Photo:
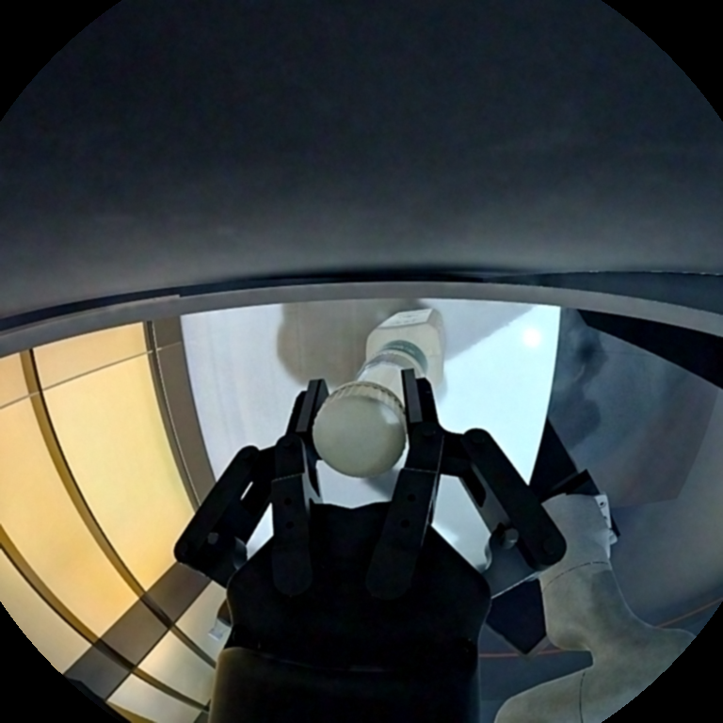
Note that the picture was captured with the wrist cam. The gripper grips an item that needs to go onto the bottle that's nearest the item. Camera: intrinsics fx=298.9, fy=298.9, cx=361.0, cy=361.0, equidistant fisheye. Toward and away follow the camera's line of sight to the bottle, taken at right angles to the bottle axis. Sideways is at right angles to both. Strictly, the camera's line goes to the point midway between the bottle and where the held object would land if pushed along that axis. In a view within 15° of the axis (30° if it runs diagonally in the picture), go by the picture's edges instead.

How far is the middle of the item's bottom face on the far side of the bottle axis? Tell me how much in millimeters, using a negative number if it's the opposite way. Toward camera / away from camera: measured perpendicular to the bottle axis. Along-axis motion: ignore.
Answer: 3.5
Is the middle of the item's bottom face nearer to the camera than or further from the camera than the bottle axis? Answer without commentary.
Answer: further
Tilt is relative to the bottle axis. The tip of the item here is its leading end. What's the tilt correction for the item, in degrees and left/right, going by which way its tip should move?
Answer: 6° right
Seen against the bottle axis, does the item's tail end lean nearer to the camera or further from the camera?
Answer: nearer
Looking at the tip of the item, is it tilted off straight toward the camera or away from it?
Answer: Away
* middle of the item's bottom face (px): [363, 422]
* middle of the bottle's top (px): [385, 394]
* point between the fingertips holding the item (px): [364, 394]
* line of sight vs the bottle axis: 25°
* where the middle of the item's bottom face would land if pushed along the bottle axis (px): [379, 397]
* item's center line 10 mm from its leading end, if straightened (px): [357, 432]
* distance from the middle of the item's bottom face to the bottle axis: 4.1 mm
